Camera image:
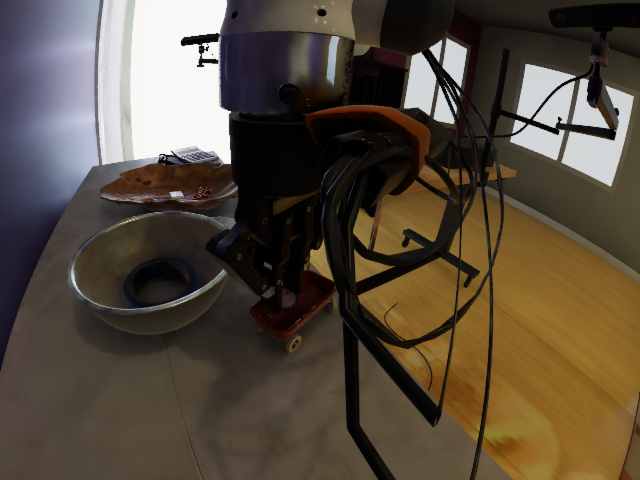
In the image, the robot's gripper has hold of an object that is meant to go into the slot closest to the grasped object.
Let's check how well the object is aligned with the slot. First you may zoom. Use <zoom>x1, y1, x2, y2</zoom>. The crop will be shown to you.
<zoom>140, 220, 340, 420</zoom>
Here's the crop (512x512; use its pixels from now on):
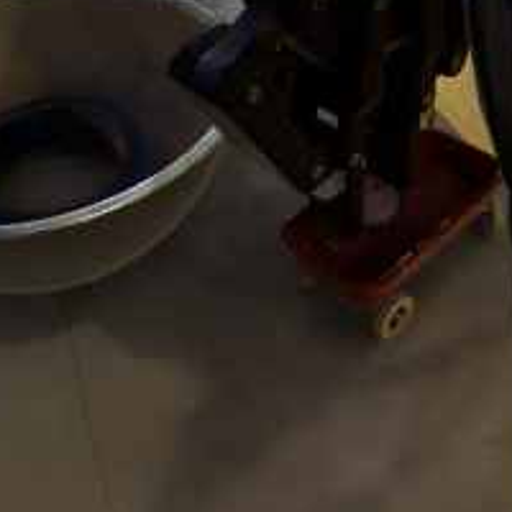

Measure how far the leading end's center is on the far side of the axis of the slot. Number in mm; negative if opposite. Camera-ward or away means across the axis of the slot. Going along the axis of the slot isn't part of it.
-11.0

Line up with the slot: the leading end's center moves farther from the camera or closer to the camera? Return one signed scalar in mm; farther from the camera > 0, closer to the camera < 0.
11.0

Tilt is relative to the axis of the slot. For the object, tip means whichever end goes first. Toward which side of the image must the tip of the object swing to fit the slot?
Left

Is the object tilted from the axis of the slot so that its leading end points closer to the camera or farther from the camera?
farther

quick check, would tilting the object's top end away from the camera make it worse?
no

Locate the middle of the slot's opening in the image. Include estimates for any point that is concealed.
(401, 197)

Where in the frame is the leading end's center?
(364, 200)

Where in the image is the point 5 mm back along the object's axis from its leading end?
(363, 191)

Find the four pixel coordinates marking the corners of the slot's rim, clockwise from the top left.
(279, 230), (427, 126), (508, 166), (367, 288)

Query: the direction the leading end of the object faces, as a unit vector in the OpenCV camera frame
[-0.05, 0.83, 0.56]

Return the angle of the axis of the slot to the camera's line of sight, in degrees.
49.2

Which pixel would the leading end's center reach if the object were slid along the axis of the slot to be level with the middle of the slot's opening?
(363, 212)

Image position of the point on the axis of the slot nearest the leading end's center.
(402, 185)
